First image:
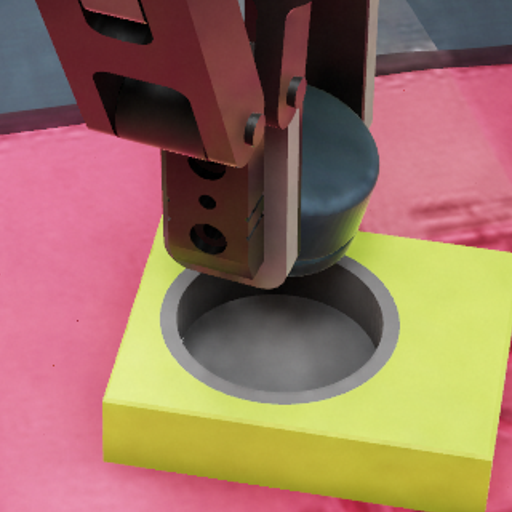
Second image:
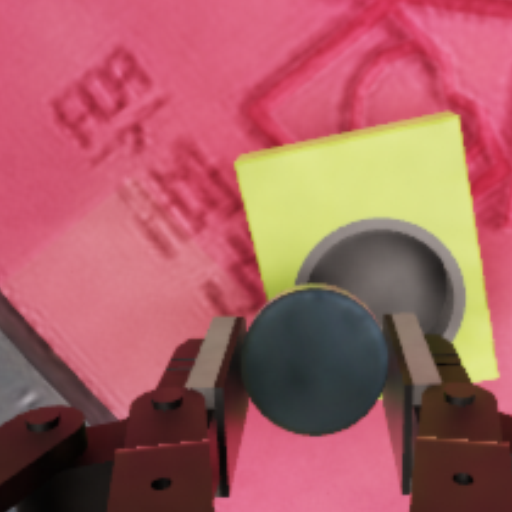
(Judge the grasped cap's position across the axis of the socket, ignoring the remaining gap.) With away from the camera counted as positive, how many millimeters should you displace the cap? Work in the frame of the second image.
-7.6 mm

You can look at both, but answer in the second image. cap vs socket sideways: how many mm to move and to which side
15.7 mm, right

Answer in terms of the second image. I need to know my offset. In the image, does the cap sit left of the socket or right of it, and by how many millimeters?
Left of it, 15.7 mm

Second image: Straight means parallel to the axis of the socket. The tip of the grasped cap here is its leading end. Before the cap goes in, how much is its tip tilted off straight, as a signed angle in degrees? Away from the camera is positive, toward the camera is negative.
+15°

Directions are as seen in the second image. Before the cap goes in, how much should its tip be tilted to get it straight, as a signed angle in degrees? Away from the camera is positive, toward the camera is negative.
-15°

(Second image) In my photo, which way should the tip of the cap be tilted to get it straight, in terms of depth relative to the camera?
Toward the camera

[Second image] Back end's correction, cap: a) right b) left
b

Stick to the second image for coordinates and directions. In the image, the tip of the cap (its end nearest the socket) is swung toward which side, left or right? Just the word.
left
